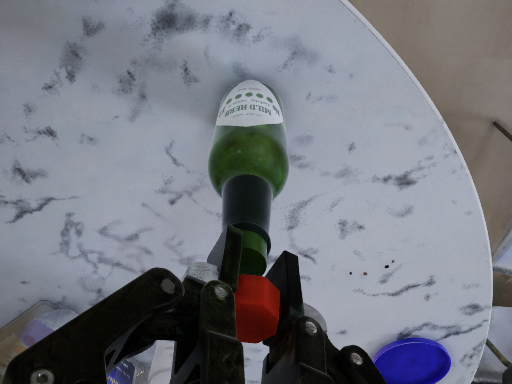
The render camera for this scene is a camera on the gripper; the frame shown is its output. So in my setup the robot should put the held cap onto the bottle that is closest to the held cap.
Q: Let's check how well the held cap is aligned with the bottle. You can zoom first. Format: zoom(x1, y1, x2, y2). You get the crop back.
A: zoom(200, 200, 330, 330)
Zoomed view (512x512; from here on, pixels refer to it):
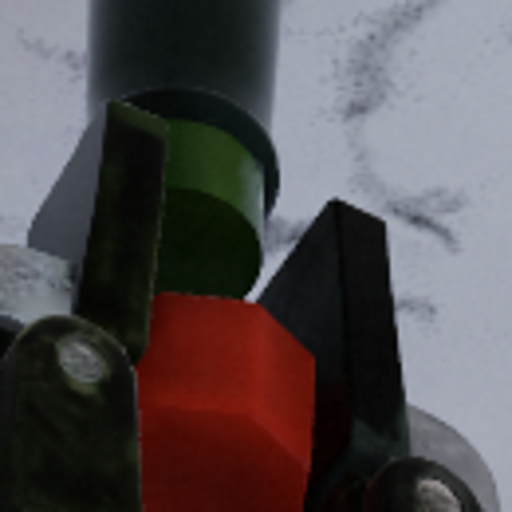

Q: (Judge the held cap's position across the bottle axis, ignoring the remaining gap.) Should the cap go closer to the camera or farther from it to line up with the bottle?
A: Closer

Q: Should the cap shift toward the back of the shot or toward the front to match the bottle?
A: Toward the front

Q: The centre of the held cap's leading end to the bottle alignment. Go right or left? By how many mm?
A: 3.2 mm left

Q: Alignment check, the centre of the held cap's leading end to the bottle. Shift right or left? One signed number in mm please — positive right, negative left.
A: -3.2
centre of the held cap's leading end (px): (196, 378)
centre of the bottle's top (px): (171, 258)
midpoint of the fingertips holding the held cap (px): (205, 218)
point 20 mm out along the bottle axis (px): (164, 394)
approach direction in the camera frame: [0.01, -0.54, 0.84]
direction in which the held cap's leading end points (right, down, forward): [0.03, -0.53, 0.84]
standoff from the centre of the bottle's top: 15.9 mm
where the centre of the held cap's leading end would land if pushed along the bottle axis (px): (199, 272)
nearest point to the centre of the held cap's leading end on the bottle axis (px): (166, 364)
